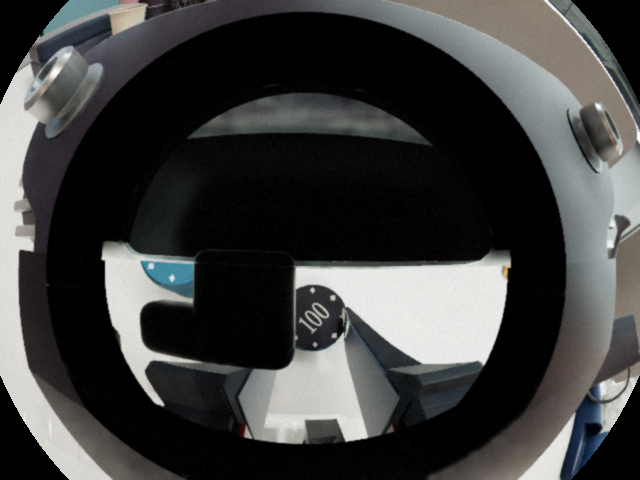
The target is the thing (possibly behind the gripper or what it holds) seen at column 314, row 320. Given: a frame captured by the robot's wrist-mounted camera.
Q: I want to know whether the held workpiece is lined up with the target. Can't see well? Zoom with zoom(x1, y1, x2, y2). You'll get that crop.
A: zoom(260, 260, 380, 380)
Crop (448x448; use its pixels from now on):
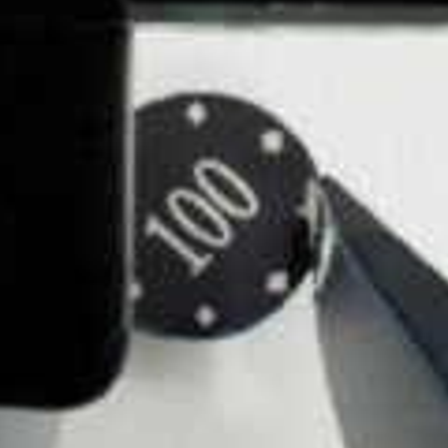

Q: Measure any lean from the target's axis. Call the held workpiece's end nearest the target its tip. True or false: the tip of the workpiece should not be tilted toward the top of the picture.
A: True

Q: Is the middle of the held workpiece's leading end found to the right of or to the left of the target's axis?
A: Left

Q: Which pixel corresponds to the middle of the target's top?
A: (203, 225)

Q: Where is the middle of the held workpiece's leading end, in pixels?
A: (200, 213)

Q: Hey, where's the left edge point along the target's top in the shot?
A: (88, 216)

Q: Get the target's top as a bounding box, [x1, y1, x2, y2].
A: [90, 118, 308, 338]

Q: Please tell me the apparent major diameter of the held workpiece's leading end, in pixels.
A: 246 px

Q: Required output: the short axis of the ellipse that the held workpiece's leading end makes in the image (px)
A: 235 px

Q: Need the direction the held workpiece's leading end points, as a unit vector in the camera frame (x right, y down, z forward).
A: [-0.06, 0.10, 0.99]

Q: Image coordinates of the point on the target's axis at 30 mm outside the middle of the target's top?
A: (271, 187)

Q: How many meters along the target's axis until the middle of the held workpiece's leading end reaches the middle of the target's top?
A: 0.009 m

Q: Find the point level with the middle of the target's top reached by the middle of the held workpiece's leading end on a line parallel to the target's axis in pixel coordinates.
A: (182, 223)
